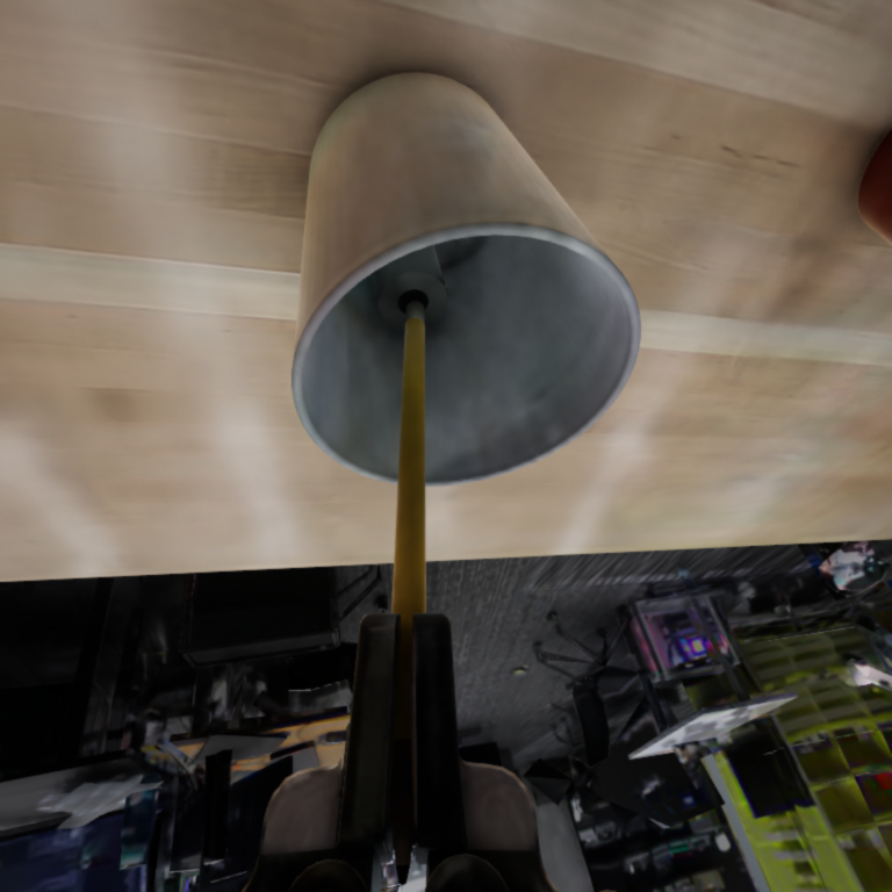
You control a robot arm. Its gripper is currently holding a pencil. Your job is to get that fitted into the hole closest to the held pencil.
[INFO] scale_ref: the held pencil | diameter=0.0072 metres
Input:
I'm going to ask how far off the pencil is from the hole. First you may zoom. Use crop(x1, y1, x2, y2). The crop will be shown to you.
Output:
crop(350, 260, 470, 380)
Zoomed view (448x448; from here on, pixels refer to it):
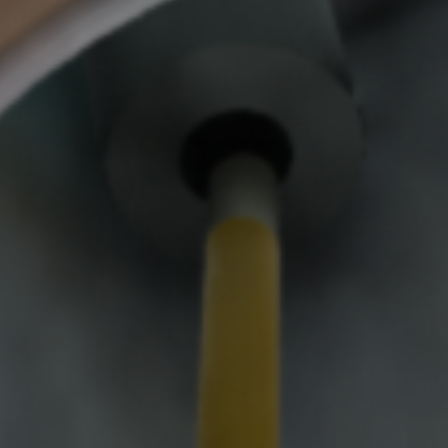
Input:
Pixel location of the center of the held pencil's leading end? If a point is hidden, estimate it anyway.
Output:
(243, 176)
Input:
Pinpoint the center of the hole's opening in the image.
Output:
(235, 159)
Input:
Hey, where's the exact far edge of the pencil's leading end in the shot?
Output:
(249, 202)
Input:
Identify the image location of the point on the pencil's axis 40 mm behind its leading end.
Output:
(239, 391)
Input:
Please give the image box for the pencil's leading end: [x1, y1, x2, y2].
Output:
[214, 149, 273, 203]
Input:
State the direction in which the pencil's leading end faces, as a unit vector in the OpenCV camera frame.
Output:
[-0.03, -0.67, 0.74]
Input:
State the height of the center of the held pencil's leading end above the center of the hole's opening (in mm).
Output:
3.6 mm
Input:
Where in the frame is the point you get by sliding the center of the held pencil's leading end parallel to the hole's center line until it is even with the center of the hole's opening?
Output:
(239, 155)
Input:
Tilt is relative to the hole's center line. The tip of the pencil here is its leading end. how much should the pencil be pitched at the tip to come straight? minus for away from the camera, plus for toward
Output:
+10.9°
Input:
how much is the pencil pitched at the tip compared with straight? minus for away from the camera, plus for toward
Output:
-10.9°
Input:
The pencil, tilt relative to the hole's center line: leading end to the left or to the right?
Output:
Right
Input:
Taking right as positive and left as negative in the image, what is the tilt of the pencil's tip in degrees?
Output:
6.8°
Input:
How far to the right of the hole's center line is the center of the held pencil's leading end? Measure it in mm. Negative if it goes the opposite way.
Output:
0.4
